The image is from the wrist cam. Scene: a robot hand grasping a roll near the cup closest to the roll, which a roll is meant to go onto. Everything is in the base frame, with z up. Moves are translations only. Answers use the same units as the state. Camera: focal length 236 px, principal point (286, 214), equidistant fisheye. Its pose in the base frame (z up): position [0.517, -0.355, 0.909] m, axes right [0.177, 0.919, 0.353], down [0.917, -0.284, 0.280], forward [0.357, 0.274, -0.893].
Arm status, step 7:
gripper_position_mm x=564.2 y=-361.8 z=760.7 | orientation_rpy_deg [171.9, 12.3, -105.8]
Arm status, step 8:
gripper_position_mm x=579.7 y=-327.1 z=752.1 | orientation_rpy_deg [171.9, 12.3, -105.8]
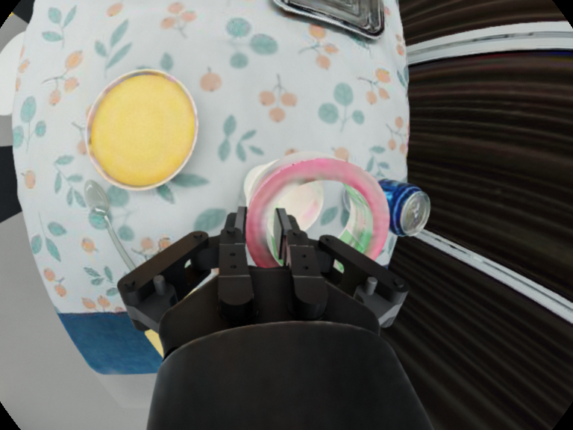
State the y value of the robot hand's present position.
-327.1 mm
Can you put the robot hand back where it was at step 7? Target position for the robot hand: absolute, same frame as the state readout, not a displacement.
x=564.2 y=-361.8 z=760.7
